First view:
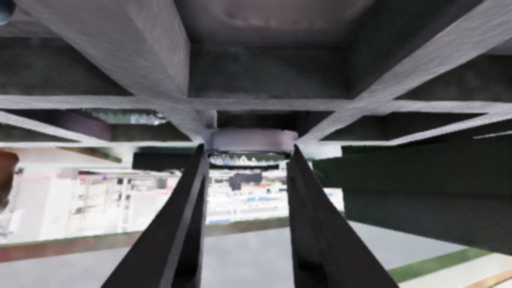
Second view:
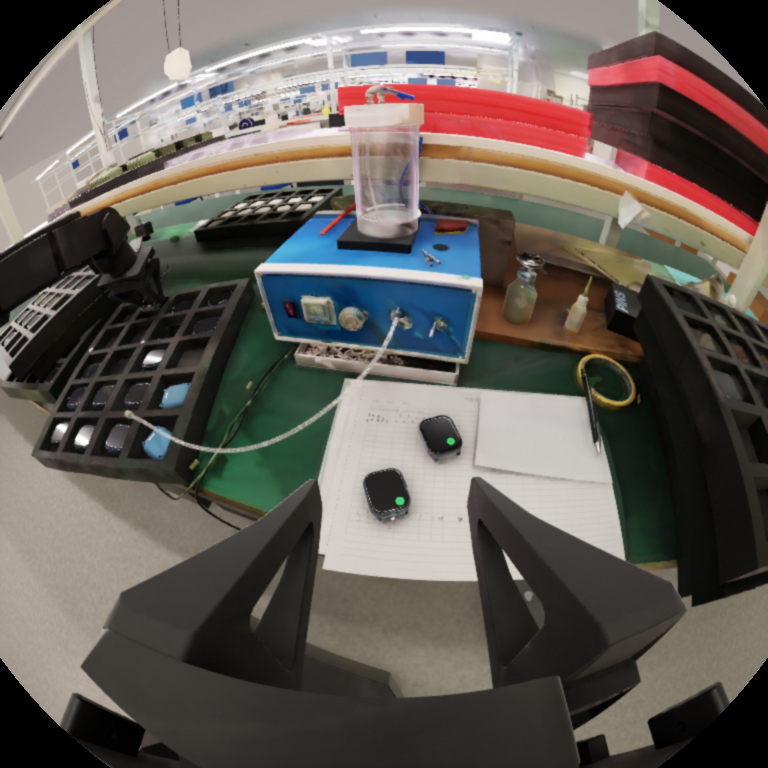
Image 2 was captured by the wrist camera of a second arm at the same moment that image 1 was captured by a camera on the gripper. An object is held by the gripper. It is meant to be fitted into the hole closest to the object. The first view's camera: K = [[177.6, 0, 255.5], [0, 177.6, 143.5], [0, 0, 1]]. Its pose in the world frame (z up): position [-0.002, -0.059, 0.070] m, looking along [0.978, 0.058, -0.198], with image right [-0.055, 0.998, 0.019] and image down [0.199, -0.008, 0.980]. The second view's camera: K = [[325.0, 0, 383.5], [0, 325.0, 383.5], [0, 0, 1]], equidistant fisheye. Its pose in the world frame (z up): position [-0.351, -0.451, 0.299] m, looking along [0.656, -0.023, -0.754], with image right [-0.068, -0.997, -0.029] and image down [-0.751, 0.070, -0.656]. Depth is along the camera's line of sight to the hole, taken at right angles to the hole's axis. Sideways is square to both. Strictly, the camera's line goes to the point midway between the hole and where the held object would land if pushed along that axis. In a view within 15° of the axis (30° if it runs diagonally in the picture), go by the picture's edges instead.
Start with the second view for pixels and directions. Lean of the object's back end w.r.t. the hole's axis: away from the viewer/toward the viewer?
Toward
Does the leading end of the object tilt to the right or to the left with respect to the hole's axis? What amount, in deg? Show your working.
Leading end at (154, 305)
10 mm back along its center line: (152, 301)
If it were straight, that would be at (152, 301)
The difference has a component of 0.3 px to the left
At about 0.54 px/mm, that's 0.3 / 0.54 = 0.6 mm
Its back end leans asin(0.6 / 10) = 3° that way, so its leading end points to the right
Final answer: 3° right
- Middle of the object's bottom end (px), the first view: (248, 135)
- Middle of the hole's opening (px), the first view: (260, 130)
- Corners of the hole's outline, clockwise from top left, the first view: (192, 109), (337, 110), (296, 141), (216, 141)
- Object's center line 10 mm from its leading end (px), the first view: (248, 153)
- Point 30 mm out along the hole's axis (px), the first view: (261, 184)
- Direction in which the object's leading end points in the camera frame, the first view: [-0.02, -0.96, 0.27]
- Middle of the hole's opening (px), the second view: (152, 307)
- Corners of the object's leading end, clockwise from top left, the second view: (151, 301), (165, 298), (158, 310), (143, 312)
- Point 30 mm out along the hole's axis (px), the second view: (145, 294)
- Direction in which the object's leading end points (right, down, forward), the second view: [0.02, 0.60, 0.80]
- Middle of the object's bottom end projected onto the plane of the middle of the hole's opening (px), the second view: (155, 307)
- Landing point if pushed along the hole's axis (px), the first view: (248, 130)
